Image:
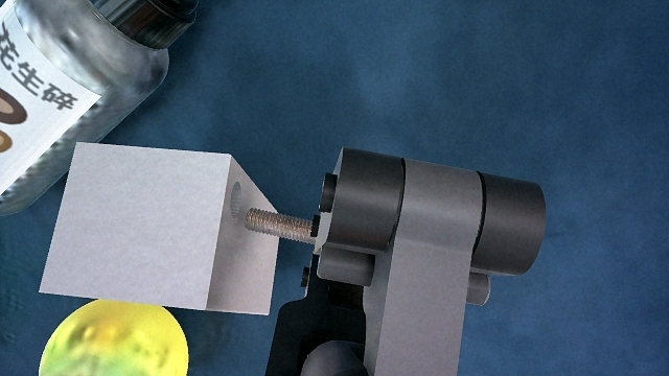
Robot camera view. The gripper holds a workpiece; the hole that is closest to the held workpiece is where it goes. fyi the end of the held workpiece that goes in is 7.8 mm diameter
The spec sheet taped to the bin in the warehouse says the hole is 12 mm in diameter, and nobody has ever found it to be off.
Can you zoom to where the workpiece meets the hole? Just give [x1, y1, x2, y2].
[190, 140, 310, 260]
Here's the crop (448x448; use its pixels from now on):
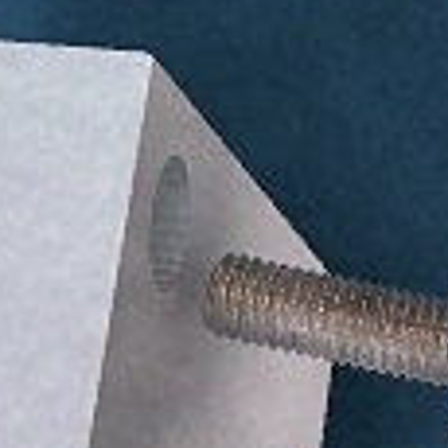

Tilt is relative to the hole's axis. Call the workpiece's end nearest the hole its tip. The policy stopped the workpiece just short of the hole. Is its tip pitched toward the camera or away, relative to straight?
Its tip is pitched toward the camera.

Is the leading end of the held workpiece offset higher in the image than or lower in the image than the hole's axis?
lower

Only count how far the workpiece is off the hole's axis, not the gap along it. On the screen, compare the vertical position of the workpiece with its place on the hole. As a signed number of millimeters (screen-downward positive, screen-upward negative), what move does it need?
-5.7 mm

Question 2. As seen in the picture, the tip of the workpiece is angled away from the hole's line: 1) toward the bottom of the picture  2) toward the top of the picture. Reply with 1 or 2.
2

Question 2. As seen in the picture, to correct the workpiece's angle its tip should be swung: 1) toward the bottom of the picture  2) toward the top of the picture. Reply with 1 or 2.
1

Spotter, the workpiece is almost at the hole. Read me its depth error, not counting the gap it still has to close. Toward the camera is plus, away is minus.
-5.2 mm

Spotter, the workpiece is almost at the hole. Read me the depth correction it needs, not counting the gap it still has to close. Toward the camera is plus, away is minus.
+5.2 mm
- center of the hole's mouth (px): x=170, y=223
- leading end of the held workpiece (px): x=212, y=291
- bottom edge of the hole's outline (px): x=163, y=292
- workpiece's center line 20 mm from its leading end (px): x=430, y=339
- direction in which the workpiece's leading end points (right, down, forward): [-0.98, -0.21, 0.02]
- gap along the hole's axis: 3.0 mm
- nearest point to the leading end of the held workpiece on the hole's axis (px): x=203, y=226
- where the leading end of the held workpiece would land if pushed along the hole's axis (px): x=180, y=288
